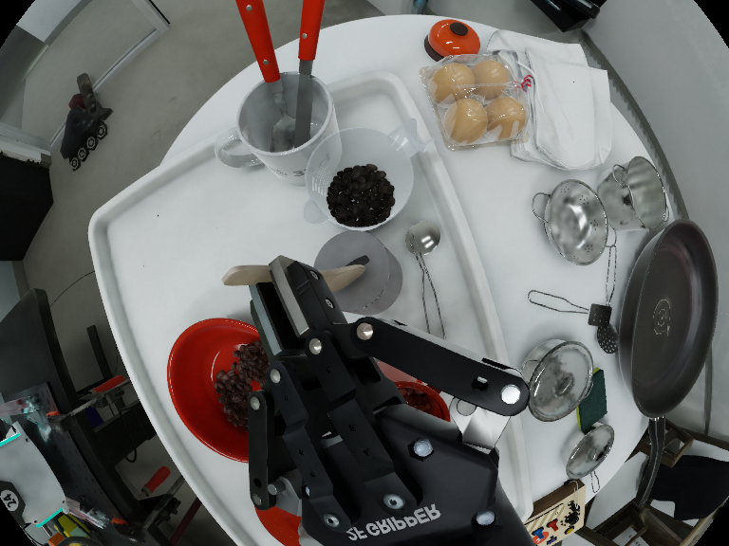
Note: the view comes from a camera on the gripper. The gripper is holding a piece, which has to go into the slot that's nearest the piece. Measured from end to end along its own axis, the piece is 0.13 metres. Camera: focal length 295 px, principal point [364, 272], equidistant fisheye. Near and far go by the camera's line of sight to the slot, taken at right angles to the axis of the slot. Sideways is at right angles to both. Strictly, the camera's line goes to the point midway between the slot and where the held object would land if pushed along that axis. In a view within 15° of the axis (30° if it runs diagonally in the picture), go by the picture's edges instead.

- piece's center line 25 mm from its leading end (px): [340, 278]

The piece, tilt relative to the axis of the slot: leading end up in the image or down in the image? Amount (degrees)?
9 degrees up
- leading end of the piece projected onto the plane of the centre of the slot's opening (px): [354, 278]
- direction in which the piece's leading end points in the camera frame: [0.34, 0.03, 0.94]
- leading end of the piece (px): [354, 278]

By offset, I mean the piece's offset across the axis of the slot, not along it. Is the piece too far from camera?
No

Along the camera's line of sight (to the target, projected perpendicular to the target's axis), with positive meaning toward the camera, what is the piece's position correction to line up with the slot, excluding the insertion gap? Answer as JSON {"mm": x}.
{"mm": -7.7}

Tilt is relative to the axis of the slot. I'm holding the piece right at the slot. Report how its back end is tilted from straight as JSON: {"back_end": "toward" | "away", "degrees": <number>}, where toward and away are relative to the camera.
{"back_end": "toward", "degrees": 4}

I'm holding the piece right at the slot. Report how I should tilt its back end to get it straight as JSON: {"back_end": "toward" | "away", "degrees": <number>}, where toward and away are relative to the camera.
{"back_end": "away", "degrees": 4}
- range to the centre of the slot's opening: 22.7 cm
